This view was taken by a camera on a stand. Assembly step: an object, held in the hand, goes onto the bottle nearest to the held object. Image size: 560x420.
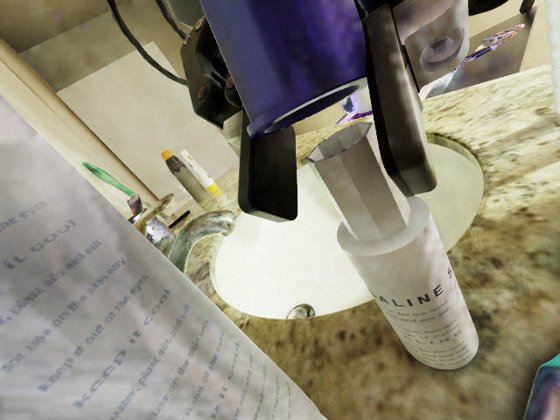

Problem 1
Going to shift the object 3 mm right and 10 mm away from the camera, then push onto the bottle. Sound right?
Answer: No. Tilt the object's top 7° left and 14° towards the camera, pivoting on its bottom. Then make that move, and guide it straight on.
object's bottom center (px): x=310, y=111
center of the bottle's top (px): x=337, y=141
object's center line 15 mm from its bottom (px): x=288, y=53
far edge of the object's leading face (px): x=312, y=116
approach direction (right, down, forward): [0.54, 0.74, 0.39]
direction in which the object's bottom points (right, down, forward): [0.40, 0.89, 0.22]
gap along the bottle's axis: 14 mm
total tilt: 15°
